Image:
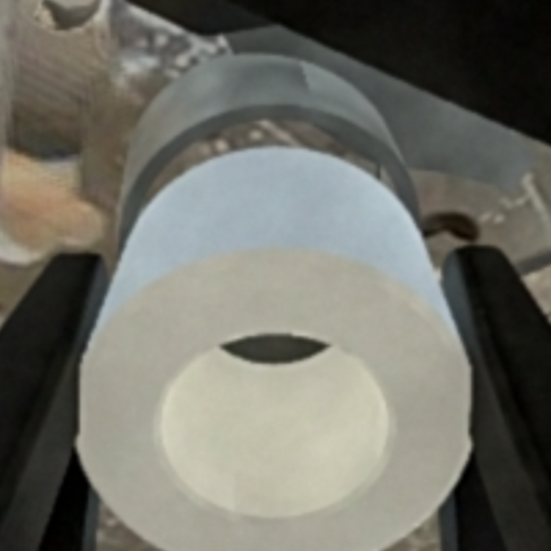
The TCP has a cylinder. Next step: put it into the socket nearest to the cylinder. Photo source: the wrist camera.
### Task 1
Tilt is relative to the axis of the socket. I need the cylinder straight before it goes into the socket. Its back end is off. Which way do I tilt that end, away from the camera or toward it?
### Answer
Away from the camera.
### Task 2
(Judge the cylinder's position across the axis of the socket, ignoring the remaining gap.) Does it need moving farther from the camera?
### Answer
Yes.
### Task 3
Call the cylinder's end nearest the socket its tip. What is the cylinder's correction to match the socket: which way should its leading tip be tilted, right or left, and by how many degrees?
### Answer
Left, 3 degrees
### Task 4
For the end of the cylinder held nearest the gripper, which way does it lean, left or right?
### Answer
left
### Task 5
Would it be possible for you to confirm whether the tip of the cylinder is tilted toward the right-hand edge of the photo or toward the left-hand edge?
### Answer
It is tilted toward the right-hand edge.
